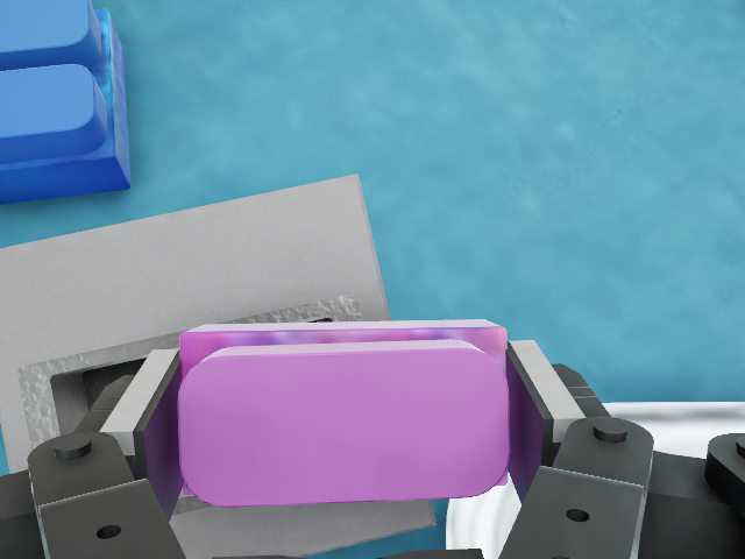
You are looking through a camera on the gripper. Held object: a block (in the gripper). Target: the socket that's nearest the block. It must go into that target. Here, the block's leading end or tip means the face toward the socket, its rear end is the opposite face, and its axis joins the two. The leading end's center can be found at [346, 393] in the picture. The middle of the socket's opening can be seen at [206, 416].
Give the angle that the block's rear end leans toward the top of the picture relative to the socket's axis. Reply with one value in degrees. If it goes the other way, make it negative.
-5
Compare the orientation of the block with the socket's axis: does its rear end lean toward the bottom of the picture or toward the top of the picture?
down
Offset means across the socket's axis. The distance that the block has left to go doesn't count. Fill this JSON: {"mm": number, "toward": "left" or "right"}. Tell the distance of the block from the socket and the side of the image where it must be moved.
{"mm": 31.0, "toward": "left"}
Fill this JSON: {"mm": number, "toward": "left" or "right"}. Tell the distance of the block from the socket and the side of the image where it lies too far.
{"mm": 31.0, "toward": "right"}
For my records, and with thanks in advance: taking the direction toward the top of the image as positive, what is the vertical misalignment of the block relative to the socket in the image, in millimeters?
+5.5 mm
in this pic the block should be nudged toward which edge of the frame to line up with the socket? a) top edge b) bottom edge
b
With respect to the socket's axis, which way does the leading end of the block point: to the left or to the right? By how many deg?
0°
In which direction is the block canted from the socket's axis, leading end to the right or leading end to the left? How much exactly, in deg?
0°
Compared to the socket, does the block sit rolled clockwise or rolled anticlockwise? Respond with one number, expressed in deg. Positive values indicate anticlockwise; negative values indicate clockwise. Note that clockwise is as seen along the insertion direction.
-11
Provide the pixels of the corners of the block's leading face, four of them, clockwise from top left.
[201, 324], [487, 318], [489, 460], [203, 468]
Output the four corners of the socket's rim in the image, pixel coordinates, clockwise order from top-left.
[49, 375], [331, 313], [362, 455], [77, 522]
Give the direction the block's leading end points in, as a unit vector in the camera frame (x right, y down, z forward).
[-0.05, -0.02, 1.00]
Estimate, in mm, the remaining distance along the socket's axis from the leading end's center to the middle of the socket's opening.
Can't tell exactly when looking along the axis: about 0 to 15 mm. A side view would settle it.
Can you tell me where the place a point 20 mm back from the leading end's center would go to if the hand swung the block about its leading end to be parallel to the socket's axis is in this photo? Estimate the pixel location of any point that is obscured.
[348, 400]
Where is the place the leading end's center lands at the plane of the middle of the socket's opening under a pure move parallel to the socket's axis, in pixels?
[346, 390]
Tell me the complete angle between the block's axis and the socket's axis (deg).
5°
